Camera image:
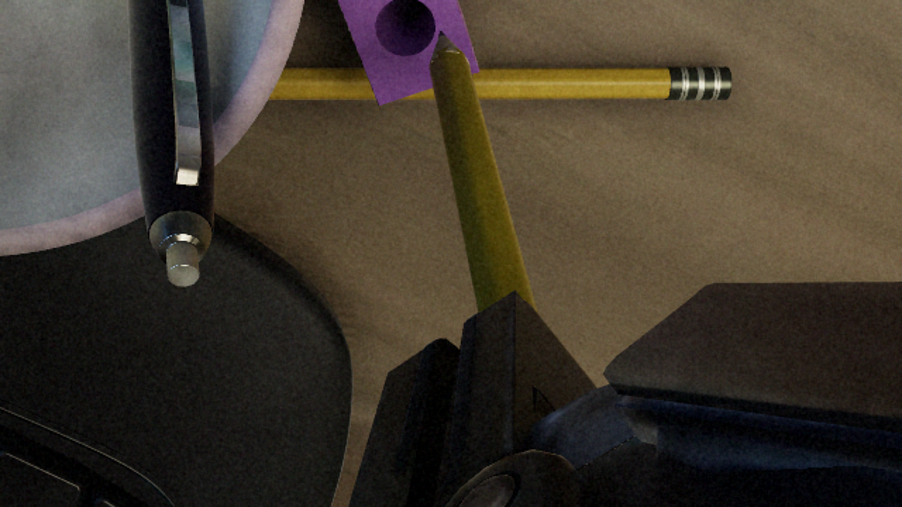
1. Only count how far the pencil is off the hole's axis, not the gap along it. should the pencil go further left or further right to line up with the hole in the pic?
further left
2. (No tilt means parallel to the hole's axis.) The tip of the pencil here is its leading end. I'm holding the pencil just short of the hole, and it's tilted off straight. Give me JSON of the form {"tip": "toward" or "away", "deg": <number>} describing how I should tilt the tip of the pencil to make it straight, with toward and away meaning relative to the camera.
{"tip": "away", "deg": 4}
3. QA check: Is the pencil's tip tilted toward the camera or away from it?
The tip is tilted 4° toward the camera.
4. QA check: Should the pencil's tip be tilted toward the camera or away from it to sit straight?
The tip should be tilted 4° away from the camera.
